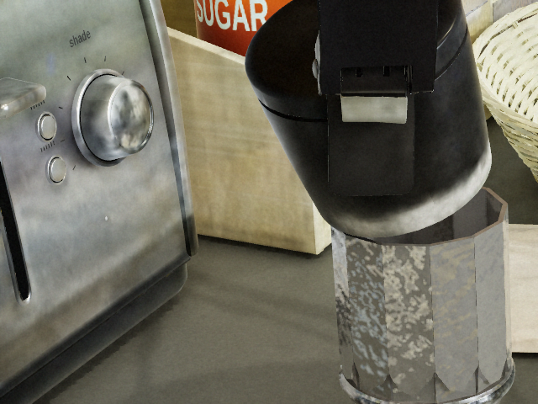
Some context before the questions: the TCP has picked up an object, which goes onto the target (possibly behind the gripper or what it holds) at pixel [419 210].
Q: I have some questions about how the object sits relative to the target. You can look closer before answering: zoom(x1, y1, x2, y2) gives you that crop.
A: zoom(228, 40, 538, 350)
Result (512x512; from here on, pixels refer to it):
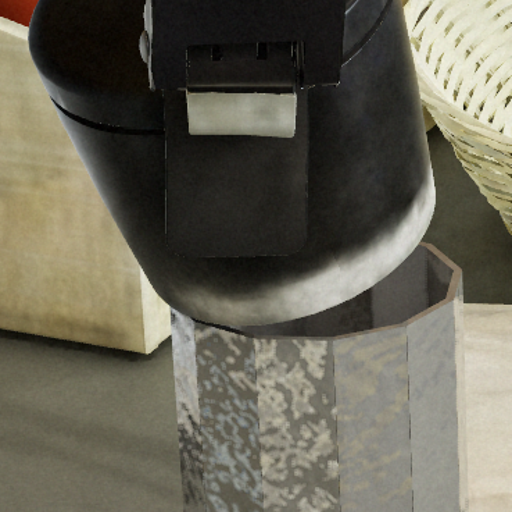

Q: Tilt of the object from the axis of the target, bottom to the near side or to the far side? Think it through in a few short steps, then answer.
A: If it were straight, the object would be seen about 68° from end-on
It's seen about 56° from end-on
Its back end leans 68 - 56 = 12° to the near side, so its bottom points to the far side
Final answer: far side

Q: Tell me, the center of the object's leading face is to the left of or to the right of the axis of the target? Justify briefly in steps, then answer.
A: Bottom at [291, 232], target at [315, 281]
Gap along the axis ≈ 9.2 mm
Pushed straight on, it lands at [293, 282]
Its miss has a component of 22.3 px left
Scale that way ≈ 5.93 px/mm
Offset = 22.3 / 5.93 = 3.8 mm
Final answer: left

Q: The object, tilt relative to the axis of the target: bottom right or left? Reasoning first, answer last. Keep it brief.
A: Bottom at [291, 232]
10 mm back along its center line: [274, 184]
If it were straight, that would be at [288, 176]
The difference has a component of 14.1 px left
At about 6.03 px/mm, that's 14.1 / 6.03 = 2.3 mm
Its back end leans asin(2.3 / 10) = 13° that way, so its bottom points right
Final answer: right

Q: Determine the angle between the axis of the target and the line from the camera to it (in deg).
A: 67

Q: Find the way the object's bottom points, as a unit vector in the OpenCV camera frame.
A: [0.32, 0.78, 0.55]

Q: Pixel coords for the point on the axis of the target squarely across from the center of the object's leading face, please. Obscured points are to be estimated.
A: [313, 230]
